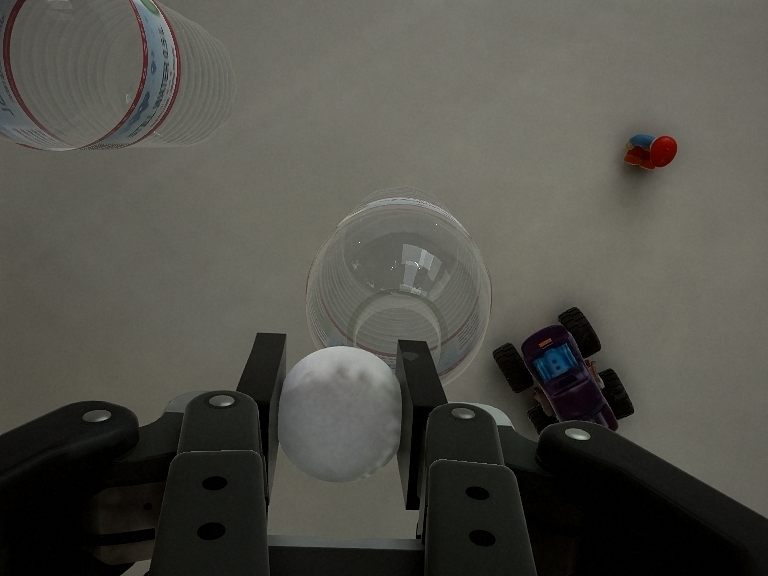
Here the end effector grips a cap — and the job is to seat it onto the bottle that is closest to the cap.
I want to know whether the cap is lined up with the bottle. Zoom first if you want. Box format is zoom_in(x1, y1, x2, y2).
zoom_in(220, 260, 500, 540)
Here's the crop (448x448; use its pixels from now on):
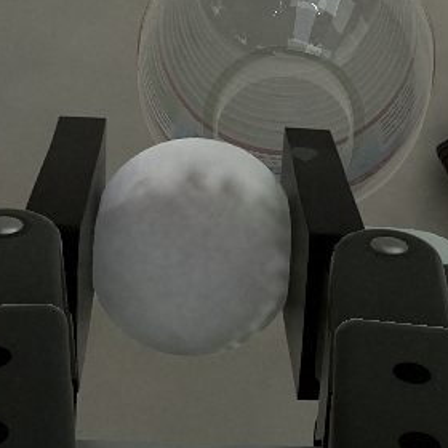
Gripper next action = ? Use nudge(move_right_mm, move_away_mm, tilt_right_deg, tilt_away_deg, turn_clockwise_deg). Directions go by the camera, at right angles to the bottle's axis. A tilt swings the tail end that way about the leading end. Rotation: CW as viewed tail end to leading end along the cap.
nudge(11.9, -7.5, -5, 0, 0)
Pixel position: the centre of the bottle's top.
(283,143)
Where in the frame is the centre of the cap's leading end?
(194,232)
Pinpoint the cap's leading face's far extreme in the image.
(184,323)
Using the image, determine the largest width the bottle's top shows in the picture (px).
140
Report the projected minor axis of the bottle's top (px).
132
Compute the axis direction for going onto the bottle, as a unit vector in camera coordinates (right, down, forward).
[0.02, -0.22, 0.98]
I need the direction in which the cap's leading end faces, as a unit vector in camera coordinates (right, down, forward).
[-0.06, -0.22, 0.97]
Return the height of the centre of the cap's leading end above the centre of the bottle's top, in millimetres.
21.7
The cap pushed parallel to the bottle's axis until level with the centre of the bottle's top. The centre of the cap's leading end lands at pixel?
(205,179)
